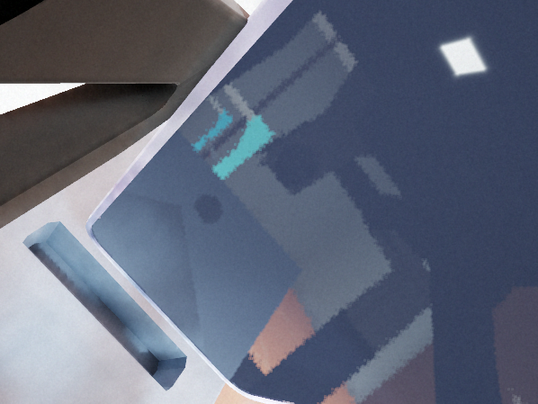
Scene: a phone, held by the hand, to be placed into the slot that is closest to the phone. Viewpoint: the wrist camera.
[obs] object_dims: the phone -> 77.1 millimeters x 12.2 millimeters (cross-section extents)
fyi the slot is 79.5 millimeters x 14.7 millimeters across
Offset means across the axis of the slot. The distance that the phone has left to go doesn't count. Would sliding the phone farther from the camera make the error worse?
Yes
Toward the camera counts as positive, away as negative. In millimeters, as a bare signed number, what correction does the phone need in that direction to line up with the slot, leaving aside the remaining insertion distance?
6.5
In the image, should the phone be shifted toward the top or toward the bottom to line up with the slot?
Toward the top
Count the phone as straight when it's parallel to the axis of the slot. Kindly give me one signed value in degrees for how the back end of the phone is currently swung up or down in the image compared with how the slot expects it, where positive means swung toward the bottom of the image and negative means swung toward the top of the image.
+3.7°
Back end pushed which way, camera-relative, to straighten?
Away from the camera.
